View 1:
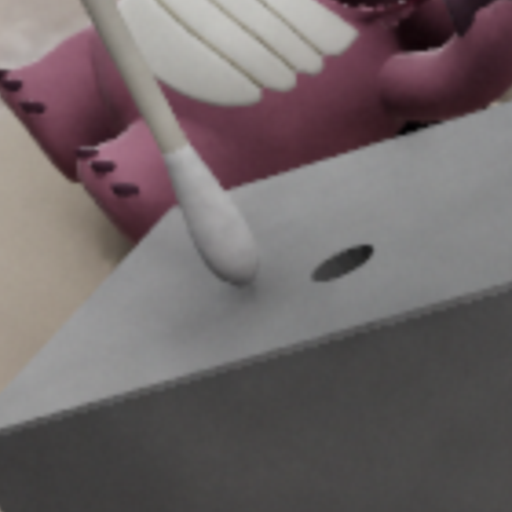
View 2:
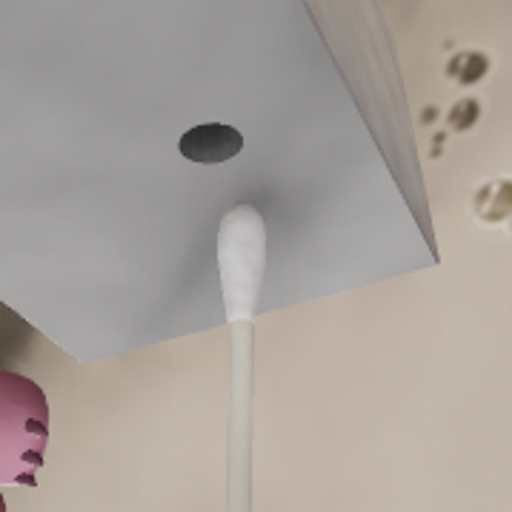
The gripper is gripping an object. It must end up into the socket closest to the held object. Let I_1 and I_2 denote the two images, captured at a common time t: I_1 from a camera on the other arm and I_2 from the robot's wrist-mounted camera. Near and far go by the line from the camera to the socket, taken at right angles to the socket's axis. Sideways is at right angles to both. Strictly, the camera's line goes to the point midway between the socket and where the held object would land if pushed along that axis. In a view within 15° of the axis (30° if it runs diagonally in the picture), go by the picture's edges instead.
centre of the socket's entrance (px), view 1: (342, 263)
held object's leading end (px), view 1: (247, 285)
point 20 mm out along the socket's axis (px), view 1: (233, 67)
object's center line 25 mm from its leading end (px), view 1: (114, 33)
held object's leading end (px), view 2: (242, 203)
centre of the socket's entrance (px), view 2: (210, 143)
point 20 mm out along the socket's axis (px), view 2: (229, 326)
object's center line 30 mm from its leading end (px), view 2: (239, 480)
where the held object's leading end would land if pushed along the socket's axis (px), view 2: (242, 201)
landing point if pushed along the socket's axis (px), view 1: (248, 287)
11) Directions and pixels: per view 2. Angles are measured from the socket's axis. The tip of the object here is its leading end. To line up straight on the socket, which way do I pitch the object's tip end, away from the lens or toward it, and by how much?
Away from the lens, 3°
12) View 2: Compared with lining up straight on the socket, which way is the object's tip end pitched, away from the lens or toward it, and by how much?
Toward the lens, 3°
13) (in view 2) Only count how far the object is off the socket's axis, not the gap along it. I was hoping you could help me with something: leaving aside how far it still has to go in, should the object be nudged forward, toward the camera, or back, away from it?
forward
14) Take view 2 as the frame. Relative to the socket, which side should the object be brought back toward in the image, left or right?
Left
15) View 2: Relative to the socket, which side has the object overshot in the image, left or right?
Right
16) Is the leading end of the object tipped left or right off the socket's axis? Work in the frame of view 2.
right
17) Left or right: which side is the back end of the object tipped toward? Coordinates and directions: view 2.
Left
